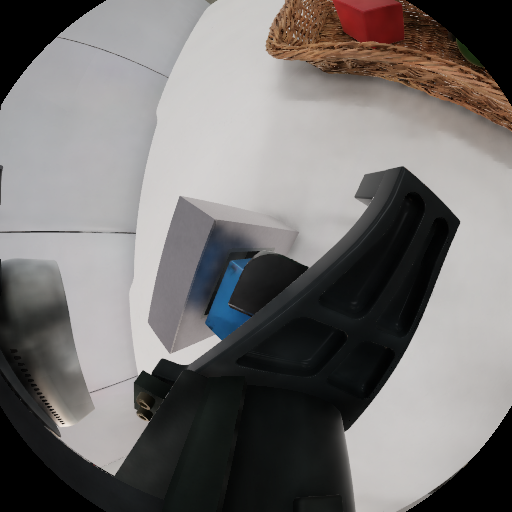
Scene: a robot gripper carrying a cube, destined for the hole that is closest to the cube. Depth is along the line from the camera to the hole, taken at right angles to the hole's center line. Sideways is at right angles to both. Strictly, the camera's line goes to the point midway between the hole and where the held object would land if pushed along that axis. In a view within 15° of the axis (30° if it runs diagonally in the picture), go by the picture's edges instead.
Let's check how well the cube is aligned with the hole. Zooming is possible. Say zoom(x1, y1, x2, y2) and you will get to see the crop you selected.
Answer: zoom(170, 230, 300, 360)
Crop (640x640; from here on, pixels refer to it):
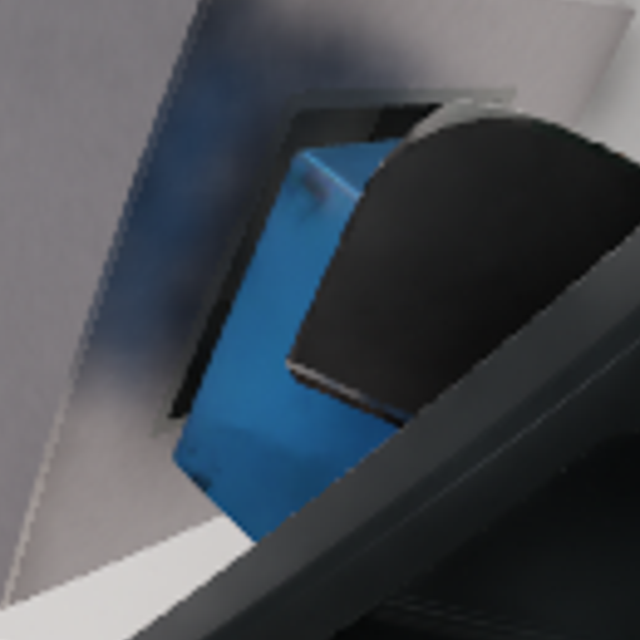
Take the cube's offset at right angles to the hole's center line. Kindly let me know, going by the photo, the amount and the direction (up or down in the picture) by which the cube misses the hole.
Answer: Down, 3 mm
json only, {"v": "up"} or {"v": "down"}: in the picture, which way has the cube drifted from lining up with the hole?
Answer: {"v": "down"}
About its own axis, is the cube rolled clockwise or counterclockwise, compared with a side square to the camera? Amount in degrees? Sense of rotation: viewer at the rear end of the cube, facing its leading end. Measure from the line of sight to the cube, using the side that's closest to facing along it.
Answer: counterclockwise, 31.7 deg
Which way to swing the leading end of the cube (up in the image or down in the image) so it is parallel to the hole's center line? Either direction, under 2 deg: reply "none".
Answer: none
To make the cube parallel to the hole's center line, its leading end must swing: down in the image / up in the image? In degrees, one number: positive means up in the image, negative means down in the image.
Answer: 0.6
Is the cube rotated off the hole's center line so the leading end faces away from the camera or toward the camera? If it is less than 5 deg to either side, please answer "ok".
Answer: ok
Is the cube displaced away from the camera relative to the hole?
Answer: No
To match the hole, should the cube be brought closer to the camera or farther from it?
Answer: Farther
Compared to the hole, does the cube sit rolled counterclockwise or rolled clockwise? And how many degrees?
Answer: counterclockwise, 0.4 deg
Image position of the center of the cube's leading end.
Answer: (346, 285)
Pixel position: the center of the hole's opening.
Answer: (345, 253)
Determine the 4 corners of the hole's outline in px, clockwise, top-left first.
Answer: (295, 109), (504, 100), (378, 346), (166, 422)
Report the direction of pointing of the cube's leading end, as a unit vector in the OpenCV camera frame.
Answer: [-0.73, -0.51, 0.46]
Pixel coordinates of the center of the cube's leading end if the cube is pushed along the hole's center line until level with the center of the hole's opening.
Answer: (321, 263)
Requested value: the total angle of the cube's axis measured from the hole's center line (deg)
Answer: 0.8 deg
